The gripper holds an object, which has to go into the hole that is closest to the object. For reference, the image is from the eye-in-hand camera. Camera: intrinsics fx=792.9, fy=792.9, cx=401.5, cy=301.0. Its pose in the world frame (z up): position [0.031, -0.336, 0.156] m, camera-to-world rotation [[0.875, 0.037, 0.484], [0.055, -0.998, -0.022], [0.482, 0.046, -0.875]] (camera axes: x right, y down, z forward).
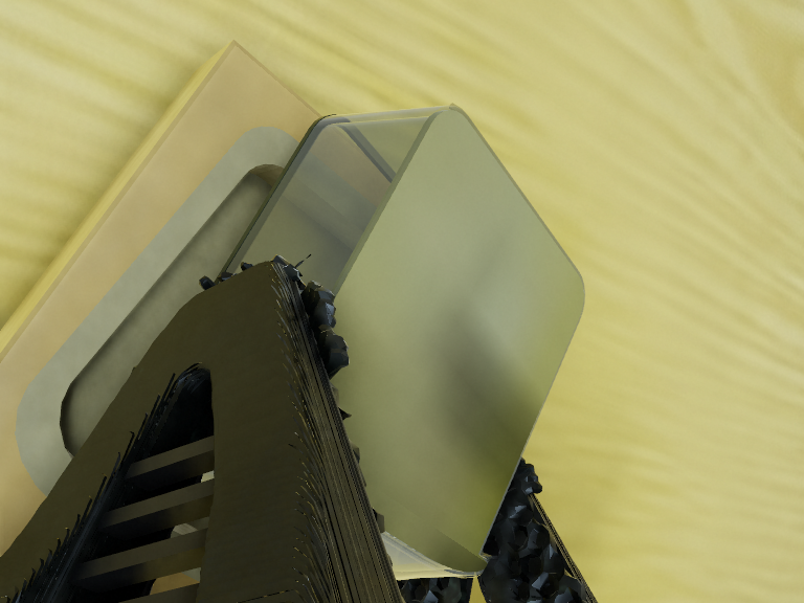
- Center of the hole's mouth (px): (278, 376)
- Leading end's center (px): (332, 351)
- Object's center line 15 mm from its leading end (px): (401, 367)
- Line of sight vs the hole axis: 21.5 degrees
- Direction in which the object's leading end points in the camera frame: [-0.72, -0.10, 0.69]
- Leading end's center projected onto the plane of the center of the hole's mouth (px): (291, 341)
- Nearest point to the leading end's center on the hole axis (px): (317, 391)
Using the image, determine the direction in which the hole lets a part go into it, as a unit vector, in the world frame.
[0.00, 0.00, -1.00]
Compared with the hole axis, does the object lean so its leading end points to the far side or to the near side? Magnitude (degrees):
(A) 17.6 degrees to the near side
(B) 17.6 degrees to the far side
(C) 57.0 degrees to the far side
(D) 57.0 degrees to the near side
A
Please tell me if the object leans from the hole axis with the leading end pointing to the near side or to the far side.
Near side
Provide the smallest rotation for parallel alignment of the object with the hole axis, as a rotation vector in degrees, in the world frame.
[-3, -17, 0]
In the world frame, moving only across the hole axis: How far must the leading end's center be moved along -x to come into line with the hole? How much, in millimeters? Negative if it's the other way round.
2
